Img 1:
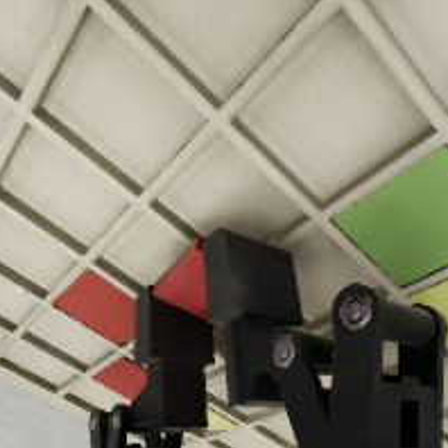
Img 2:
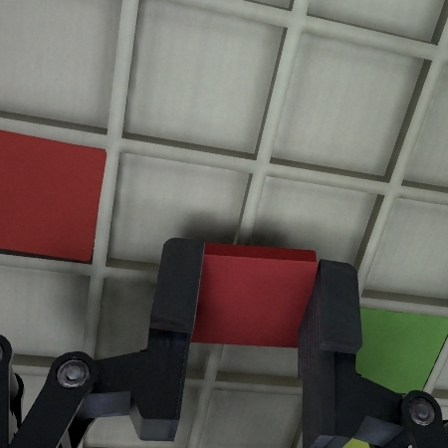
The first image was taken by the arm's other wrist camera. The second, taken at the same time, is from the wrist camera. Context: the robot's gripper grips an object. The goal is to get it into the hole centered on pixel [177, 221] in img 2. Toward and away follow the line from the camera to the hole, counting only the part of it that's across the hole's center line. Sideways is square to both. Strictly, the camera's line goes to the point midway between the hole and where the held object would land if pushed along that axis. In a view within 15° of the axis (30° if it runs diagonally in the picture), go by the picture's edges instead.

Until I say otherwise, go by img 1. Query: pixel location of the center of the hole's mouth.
(157, 270)
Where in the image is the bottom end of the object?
(220, 284)
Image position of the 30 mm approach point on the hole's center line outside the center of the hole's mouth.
(111, 363)
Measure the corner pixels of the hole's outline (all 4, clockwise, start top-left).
(141, 211), (226, 277), (169, 316), (91, 263)
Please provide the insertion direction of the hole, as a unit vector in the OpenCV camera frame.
[0.18, -0.70, 0.69]
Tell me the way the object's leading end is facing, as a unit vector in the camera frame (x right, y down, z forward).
[0.09, -0.82, 0.56]
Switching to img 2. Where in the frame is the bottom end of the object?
(247, 291)
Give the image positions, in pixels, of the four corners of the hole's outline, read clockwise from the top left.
(119, 151), (253, 173), (228, 281), (104, 266)
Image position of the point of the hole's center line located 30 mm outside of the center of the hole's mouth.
(176, 309)
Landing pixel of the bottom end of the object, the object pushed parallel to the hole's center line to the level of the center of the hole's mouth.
(244, 273)
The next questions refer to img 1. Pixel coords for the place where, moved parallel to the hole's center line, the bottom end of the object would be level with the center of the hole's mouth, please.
(226, 265)
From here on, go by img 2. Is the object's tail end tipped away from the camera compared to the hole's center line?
yes
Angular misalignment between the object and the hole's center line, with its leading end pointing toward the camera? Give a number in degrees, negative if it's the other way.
9
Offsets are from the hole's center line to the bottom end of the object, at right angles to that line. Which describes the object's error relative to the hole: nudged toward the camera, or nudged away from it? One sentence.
It's nudged away from the camera.
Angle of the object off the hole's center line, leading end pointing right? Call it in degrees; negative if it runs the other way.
7
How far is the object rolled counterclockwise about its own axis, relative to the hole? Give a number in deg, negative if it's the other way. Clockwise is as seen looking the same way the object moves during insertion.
8
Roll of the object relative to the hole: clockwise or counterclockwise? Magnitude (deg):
counterclockwise, 8°
